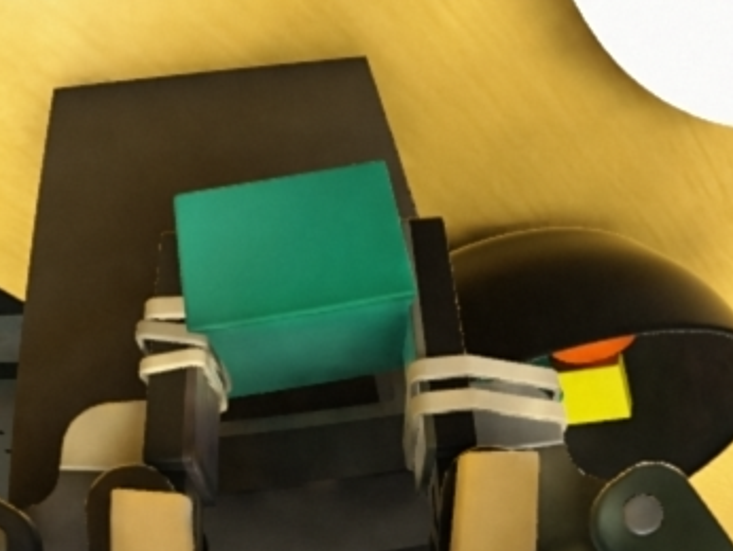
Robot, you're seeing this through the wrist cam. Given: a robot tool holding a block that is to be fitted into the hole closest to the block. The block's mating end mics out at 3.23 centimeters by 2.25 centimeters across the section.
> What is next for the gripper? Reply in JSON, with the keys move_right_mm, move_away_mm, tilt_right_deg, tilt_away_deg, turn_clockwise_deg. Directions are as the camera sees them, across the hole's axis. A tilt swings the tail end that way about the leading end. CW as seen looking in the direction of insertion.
{"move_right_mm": -1.9, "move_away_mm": -2.3, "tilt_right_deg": 3, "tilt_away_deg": 15, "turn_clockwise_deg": 0}
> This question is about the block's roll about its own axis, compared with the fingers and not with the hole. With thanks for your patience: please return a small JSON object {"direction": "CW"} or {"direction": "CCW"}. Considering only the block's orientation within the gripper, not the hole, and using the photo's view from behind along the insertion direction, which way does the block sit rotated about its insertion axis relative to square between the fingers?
{"direction": "CCW"}
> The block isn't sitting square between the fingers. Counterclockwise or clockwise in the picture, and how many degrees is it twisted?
Counterclockwise, 6°
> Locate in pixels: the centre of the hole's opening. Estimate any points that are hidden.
[295, 358]
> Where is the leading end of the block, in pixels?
[304, 326]
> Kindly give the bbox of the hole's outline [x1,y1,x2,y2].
[201, 297, 396, 423]
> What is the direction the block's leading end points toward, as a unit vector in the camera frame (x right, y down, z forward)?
[0.08, 0.55, 0.83]
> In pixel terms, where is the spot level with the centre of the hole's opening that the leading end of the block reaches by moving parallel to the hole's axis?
[305, 347]
